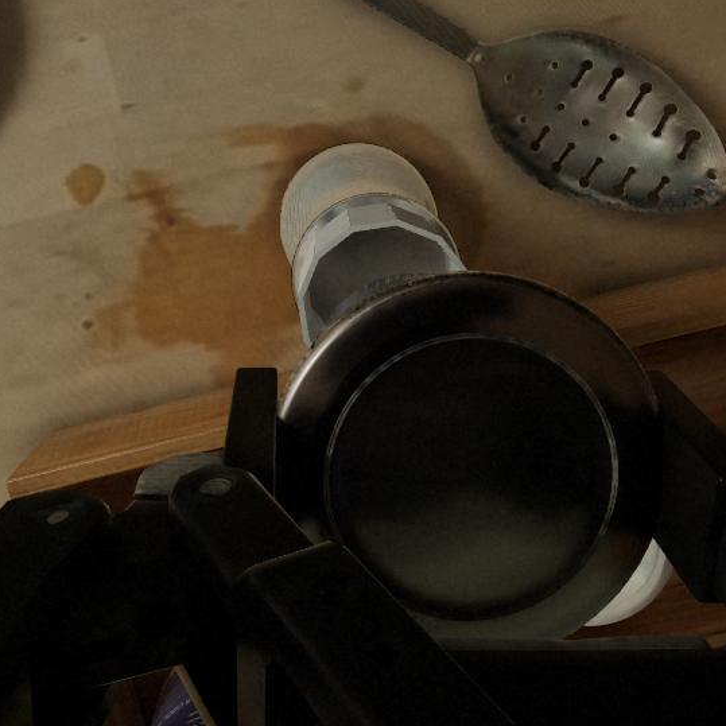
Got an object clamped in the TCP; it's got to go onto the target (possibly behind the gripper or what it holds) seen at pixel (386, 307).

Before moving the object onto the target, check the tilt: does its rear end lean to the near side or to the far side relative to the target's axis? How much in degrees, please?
near side, 2°

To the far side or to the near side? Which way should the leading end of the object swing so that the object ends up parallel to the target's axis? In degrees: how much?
near side, 2°

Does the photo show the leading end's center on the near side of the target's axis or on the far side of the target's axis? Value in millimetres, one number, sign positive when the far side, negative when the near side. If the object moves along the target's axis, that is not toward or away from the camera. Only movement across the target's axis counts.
15

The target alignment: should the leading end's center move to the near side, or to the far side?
near side

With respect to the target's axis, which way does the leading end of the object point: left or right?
left

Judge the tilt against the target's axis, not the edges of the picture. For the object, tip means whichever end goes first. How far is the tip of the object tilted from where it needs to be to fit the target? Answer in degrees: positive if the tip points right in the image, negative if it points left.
-3°

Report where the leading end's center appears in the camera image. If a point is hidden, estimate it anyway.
(413, 377)

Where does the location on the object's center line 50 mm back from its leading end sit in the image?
(456, 453)

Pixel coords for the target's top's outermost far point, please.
(412, 389)

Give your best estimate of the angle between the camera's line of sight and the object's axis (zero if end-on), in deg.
17°

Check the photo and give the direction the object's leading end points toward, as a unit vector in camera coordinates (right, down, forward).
[-0.04, -0.10, 0.99]

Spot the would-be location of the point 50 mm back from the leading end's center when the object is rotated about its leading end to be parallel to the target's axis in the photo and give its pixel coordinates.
(442, 466)

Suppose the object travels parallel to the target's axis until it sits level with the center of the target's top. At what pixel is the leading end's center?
(408, 363)

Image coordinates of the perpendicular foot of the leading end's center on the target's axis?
(389, 318)

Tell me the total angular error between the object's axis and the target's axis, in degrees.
4°
